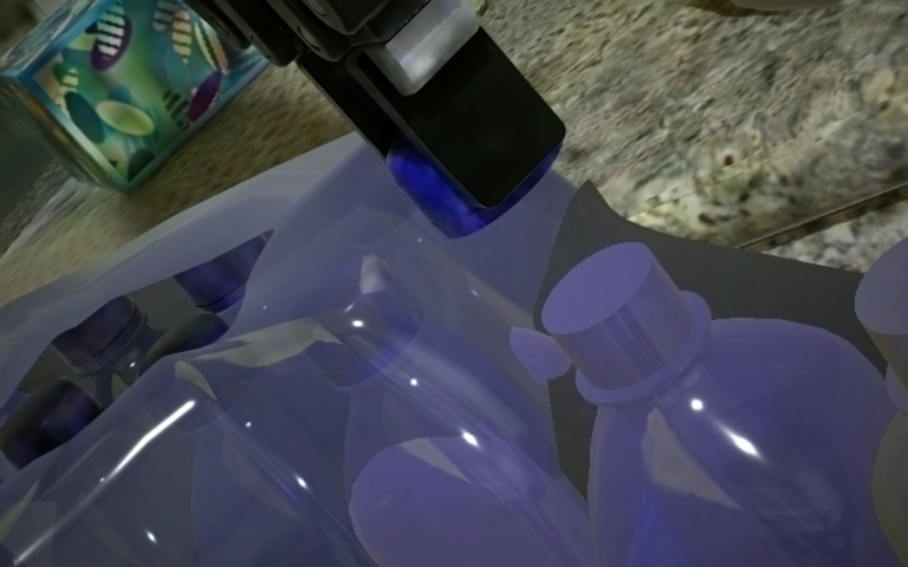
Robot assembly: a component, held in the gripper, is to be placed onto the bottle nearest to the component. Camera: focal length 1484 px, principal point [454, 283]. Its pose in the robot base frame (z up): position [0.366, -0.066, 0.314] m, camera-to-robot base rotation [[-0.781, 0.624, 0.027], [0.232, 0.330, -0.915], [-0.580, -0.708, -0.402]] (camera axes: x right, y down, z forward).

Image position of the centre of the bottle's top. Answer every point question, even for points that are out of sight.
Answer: [595, 287]
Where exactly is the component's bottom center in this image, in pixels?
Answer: [502, 182]
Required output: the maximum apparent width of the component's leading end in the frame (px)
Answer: 158
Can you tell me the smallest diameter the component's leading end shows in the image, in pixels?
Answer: 47
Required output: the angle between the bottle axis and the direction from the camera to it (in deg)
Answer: 62.8
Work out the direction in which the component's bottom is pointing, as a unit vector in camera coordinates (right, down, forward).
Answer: [0.65, 0.69, 0.33]
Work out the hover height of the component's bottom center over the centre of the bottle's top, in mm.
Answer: 28
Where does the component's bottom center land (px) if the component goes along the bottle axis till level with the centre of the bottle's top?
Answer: [581, 285]
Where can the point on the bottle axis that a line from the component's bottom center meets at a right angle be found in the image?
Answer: [515, 183]
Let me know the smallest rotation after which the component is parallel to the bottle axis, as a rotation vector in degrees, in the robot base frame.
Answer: [-4, -4, 0]
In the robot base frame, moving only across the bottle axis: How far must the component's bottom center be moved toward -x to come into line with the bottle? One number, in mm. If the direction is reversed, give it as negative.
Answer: +2
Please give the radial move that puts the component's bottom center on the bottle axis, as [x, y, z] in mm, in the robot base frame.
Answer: [-1.8, 4.5, 0.0]
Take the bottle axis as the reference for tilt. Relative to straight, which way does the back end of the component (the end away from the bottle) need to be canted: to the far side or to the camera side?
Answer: Camera side
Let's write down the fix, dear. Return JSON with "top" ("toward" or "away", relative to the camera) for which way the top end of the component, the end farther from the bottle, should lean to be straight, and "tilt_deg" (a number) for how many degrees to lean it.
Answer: {"top": "toward", "tilt_deg": 4.3}
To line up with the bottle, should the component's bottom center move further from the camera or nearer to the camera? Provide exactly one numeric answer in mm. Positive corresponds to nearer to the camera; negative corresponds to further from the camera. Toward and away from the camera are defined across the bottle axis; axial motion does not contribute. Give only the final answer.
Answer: +4
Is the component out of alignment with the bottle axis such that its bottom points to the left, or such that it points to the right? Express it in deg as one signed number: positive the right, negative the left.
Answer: +4.2
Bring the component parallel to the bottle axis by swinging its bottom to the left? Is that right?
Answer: yes
